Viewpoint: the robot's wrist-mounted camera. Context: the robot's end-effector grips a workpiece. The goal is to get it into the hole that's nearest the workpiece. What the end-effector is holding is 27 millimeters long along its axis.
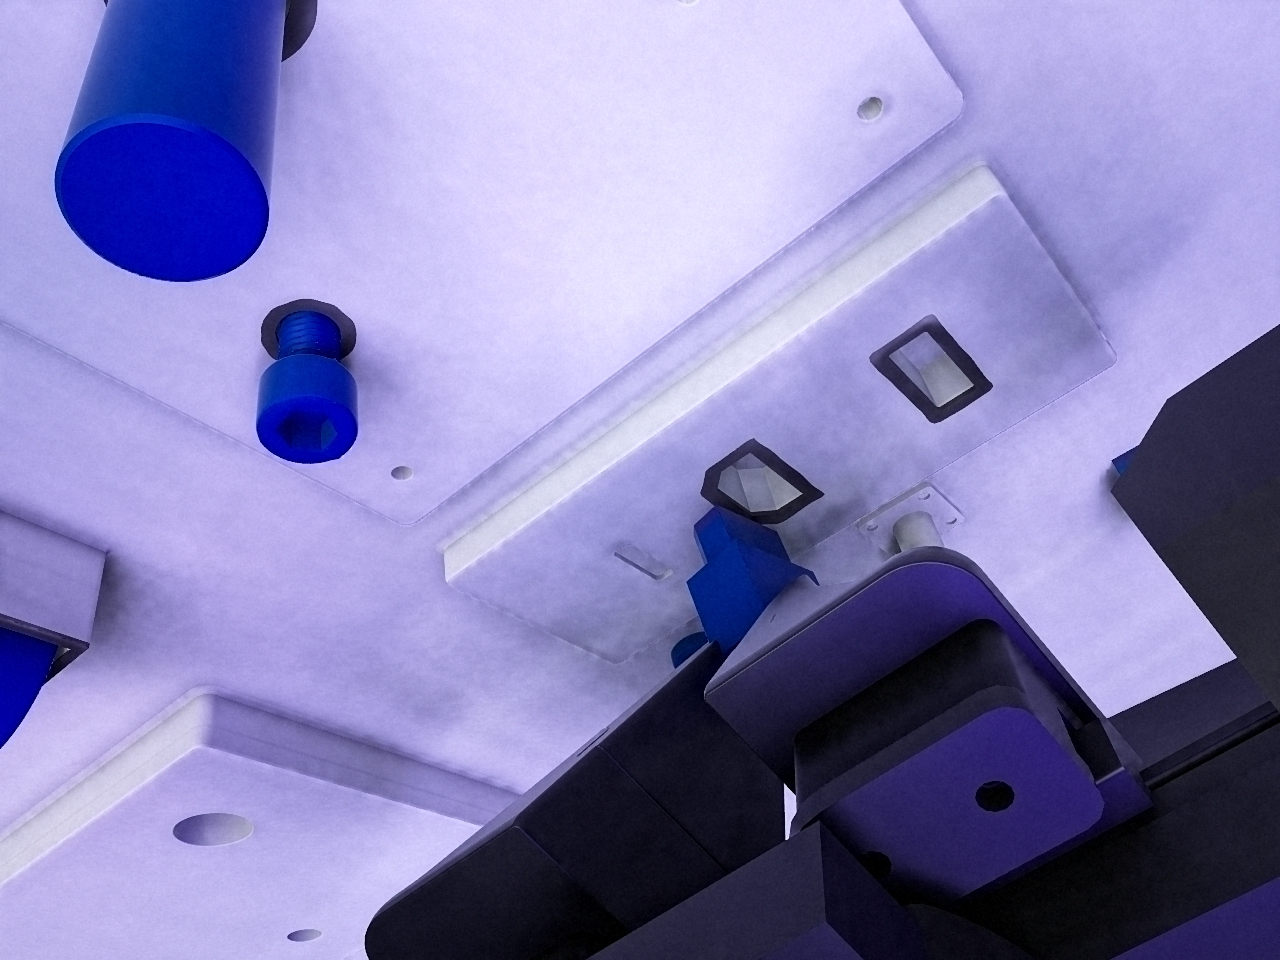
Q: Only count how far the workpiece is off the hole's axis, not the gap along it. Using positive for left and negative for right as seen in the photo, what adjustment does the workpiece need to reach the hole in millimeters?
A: -6.6 mm
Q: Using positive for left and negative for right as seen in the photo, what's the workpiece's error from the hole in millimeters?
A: +6.6 mm
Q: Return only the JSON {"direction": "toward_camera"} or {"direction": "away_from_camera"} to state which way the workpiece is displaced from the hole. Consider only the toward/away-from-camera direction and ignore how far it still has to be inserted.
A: {"direction": "away_from_camera"}
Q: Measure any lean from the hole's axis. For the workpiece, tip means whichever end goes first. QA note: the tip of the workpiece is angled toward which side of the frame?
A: Left
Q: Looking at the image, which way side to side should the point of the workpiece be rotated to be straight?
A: Right
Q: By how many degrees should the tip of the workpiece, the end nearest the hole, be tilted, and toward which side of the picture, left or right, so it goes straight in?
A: 5.1° to the right
